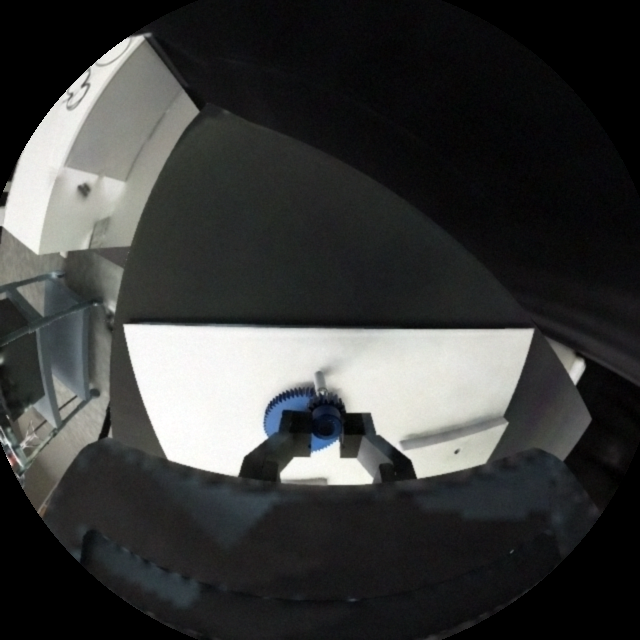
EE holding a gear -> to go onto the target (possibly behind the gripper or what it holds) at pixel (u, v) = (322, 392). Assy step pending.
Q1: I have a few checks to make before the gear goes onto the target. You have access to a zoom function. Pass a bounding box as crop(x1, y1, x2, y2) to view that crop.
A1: crop(280, 360, 380, 460)
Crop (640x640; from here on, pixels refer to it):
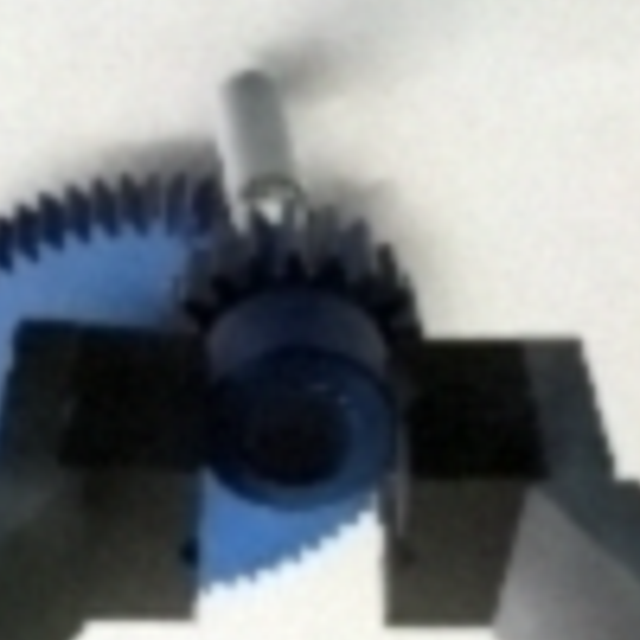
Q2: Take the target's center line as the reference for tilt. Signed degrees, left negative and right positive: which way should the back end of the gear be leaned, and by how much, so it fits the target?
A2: +3.2°
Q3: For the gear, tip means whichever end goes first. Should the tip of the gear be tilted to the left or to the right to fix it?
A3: The tip should be tilted to the left.
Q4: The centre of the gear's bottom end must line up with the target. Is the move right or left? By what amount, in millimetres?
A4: 0.0 mm
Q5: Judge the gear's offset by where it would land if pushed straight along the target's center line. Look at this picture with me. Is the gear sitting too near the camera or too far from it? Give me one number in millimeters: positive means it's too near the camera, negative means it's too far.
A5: +2.1 mm
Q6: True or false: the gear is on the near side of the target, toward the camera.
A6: True
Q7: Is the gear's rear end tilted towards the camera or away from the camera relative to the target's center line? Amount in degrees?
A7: Towards, 11.8°
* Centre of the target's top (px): (270, 210)
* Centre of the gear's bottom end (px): (290, 312)
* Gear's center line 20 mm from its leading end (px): (298, 430)
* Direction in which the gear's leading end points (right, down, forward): [-0.01, -0.10, 1.00]
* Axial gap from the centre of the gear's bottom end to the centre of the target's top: 18.9 mm
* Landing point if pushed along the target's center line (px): (267, 194)
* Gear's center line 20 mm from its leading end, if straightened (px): (321, 468)
